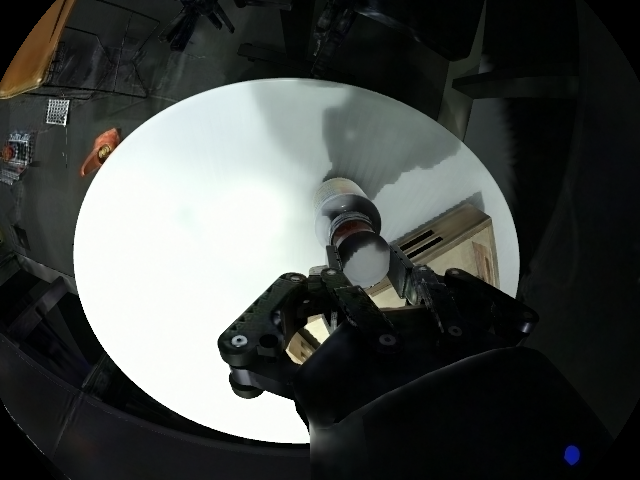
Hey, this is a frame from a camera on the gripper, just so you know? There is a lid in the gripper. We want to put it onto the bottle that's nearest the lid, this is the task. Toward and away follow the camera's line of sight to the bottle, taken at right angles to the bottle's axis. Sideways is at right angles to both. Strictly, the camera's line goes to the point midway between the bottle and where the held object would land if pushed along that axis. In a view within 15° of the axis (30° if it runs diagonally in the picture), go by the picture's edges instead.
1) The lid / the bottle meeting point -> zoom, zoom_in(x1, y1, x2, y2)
zoom_in(290, 200, 410, 320)
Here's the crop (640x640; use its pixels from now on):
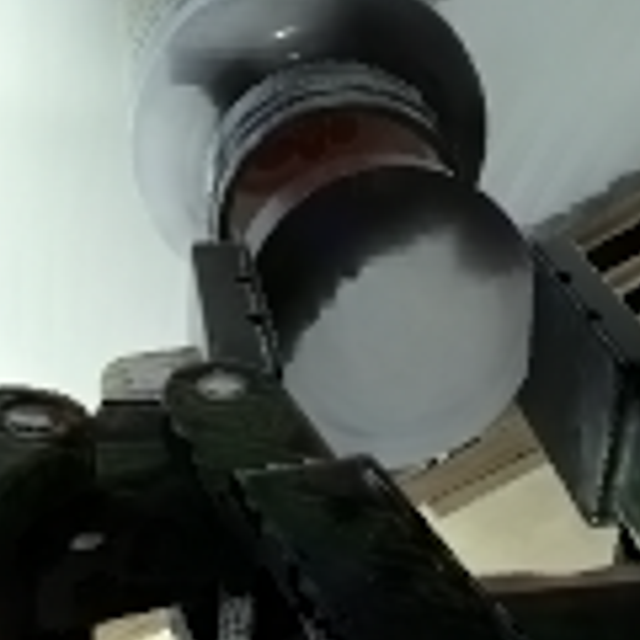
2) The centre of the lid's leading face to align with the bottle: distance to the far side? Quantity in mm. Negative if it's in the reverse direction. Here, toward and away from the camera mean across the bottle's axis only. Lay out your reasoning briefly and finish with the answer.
Leading end at (375, 302), bottle at (343, 221)
Gap along the axis ≈ 9.6 mm
Pushed straight on, it lands at (361, 267)
Its miss has a component of 49.2 px to the far side
Scale that way ≈ 6.29 px/mm
Offset = 49.2 / 6.29 = 7.8 mm
So: -7.8
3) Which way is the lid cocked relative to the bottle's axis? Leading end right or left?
left
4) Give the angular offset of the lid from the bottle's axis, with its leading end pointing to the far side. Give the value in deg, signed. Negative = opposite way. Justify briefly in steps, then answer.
Leading end at (375, 302)
10 mm back along its center line: (392, 319)
If it were straight, that would be at (390, 341)
The difference has a component of 17.9 px to the near side
At about 6.56 px/mm, that's 17.9 / 6.56 = 2.7 mm
Its rear end leans asin(2.7 / 10) = 16° that way, so its leading end points to the far side
So: +16
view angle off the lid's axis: 18°
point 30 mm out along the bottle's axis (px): (390, 336)
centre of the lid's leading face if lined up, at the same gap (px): (357, 254)
